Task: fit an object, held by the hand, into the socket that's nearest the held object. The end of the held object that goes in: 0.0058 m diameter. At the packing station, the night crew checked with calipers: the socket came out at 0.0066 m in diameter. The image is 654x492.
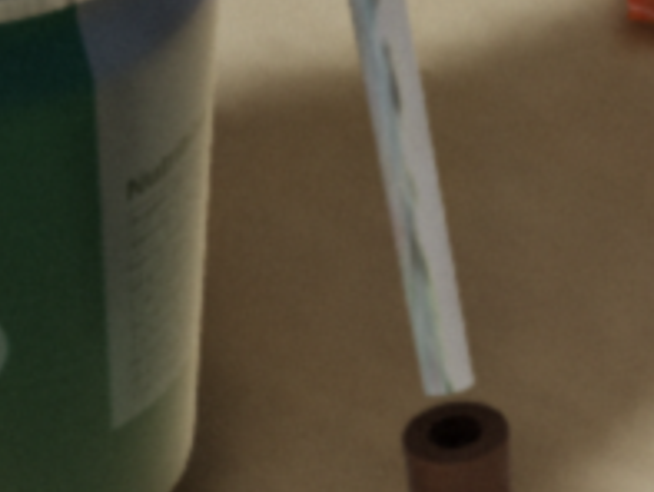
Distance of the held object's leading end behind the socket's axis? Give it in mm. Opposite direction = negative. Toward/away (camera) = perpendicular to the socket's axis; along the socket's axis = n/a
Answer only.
0.1
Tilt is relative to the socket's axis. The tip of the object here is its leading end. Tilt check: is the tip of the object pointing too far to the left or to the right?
right
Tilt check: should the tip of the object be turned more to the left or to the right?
left
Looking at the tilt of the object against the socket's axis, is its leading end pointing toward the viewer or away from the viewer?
Toward
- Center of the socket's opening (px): (455, 431)
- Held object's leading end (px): (448, 387)
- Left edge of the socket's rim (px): (427, 435)
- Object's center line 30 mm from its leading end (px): (399, 121)
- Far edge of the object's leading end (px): (449, 381)
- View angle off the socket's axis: 54.1°
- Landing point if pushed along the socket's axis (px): (453, 431)
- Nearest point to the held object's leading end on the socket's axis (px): (450, 387)
